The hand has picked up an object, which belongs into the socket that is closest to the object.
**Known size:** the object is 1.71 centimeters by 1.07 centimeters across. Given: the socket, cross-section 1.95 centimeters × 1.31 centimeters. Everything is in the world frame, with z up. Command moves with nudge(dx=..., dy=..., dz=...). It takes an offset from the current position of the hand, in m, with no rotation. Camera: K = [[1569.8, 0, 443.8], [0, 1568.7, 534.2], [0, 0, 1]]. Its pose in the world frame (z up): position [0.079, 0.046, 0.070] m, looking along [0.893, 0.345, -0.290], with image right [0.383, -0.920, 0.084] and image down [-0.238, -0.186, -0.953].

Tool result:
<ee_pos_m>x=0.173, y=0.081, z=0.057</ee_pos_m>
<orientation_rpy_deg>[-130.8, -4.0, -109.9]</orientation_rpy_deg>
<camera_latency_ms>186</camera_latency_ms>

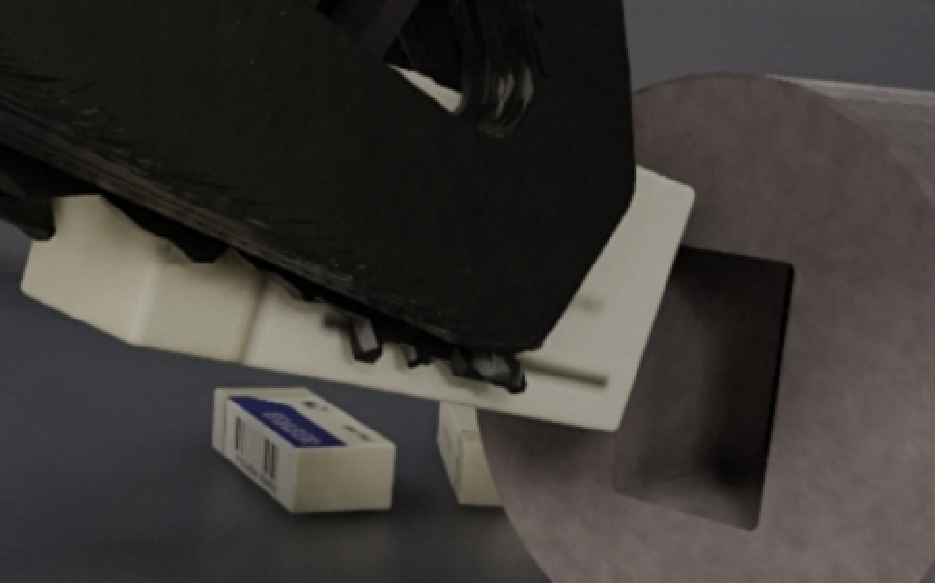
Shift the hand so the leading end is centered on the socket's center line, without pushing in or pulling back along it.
nudge(dx=-0.001, dy=-0.004, dz=-0.006)
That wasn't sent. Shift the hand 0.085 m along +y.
nudge(dx=0.000, dy=0.085, dz=0.000)
